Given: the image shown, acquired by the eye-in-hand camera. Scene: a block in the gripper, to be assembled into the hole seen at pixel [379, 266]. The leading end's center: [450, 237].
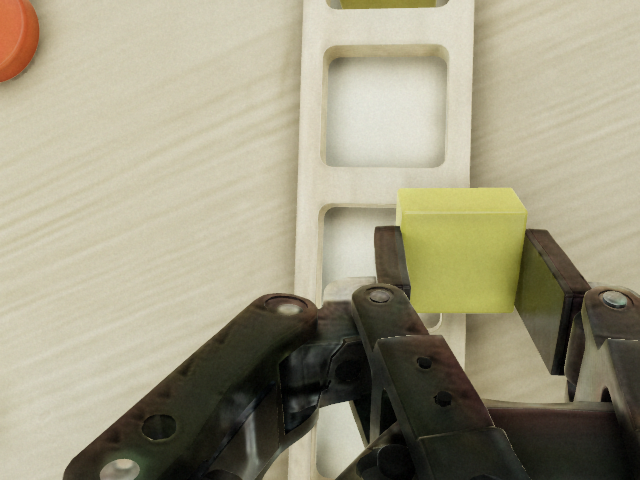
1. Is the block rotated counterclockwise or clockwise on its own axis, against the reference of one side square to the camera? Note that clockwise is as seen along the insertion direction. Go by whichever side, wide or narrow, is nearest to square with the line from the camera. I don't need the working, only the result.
Clockwise
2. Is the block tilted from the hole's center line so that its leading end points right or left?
Left
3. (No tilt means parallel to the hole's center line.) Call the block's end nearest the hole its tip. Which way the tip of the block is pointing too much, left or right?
It points too much to the left.
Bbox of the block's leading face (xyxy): [392, 186, 513, 284]
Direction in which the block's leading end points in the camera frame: [0.03, -0.44, 0.90]
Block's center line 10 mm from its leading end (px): [456, 253]
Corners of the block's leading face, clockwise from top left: [396, 186], [513, 186], [500, 284], [392, 284]
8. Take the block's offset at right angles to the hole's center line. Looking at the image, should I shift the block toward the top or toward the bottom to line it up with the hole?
Shift it toward the bottom of the image.
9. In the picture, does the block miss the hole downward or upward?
It misses upward in the picture.
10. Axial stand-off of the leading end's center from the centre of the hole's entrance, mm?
Can't tell exactly when looking along the axis: about 11 to 31 mm. A side view would settle it.
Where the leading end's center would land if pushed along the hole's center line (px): [447, 239]
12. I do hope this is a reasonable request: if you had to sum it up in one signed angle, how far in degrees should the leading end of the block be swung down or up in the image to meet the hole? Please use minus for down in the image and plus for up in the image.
-28°
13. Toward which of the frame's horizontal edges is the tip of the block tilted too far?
Toward the top edge
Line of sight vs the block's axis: 28°
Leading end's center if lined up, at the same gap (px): [376, 267]
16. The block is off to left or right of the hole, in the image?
Right
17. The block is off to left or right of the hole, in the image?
Right
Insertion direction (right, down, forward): [0.14, 0.04, 0.99]
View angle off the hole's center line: 3°
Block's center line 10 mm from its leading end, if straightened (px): [452, 235]
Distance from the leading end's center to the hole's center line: 23 mm
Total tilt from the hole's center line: 29°
